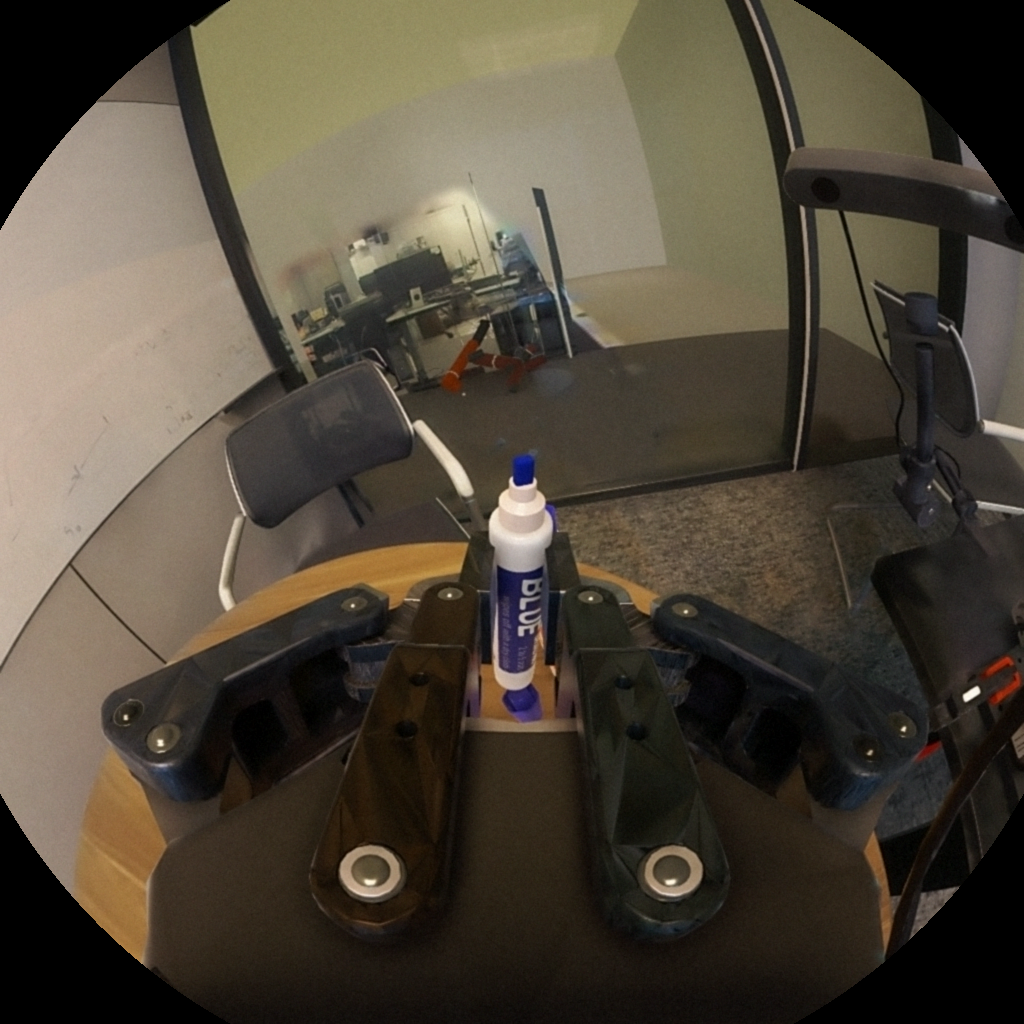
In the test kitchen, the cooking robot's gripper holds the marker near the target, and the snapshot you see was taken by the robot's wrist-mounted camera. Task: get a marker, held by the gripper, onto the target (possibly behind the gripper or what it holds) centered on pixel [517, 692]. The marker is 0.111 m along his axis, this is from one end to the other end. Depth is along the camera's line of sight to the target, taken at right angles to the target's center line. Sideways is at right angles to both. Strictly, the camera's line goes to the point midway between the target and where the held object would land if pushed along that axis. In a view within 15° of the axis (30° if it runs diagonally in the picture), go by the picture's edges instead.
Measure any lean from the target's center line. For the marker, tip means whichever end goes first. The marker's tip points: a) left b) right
a
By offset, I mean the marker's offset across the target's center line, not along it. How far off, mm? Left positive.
-3.1 mm
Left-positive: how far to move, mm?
3.1 mm
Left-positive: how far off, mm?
-3.1 mm
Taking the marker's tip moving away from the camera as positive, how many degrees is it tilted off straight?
9°
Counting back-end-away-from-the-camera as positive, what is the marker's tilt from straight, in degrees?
-9 degrees
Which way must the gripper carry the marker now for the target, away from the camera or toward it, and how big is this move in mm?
Away from the camera, 7.1 mm.
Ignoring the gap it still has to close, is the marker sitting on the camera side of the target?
Yes
